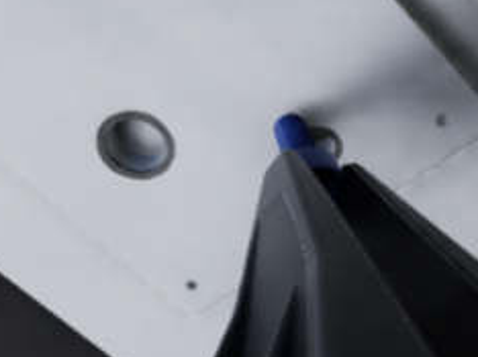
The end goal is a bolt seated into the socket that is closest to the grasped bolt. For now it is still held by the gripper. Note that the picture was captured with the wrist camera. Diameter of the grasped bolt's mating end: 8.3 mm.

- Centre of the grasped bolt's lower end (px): (289, 127)
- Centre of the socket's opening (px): (318, 147)
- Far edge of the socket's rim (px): (318, 162)
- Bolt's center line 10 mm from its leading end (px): (297, 147)
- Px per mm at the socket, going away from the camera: 3.2
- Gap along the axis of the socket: 2 mm
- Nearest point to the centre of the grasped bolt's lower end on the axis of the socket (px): (318, 151)
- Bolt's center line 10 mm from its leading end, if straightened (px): (289, 150)
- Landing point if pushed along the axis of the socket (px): (289, 123)
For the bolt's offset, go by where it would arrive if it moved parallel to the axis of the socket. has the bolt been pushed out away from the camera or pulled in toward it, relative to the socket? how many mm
pulled in toward the camera, 8 mm
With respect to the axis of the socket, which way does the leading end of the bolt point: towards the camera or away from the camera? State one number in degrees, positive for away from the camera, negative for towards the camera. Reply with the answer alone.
4
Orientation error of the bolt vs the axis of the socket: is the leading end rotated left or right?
Left
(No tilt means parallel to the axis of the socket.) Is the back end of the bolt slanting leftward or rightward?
It slants rightward.
